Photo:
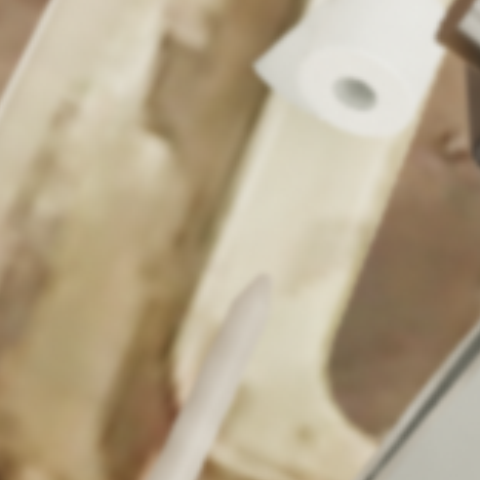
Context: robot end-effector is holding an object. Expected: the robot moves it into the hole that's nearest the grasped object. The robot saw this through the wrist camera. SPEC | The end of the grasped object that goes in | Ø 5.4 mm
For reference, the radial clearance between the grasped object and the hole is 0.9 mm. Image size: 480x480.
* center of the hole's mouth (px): [354, 94]
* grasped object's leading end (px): [267, 274]
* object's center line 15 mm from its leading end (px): [224, 366]
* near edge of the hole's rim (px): [361, 80]
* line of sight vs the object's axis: 60.5 degrees
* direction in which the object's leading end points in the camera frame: [0.38, -0.76, 0.53]
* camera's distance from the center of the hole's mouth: 23.0 cm
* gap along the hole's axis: 36.9 mm
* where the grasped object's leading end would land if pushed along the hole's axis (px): [362, 81]
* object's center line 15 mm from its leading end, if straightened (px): [223, 364]

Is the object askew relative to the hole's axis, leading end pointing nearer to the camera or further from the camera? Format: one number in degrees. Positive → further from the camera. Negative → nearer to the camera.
-1.4

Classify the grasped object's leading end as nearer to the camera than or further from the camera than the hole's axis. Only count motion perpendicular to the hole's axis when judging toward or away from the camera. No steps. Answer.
nearer

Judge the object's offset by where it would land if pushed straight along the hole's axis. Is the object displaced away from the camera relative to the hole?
No
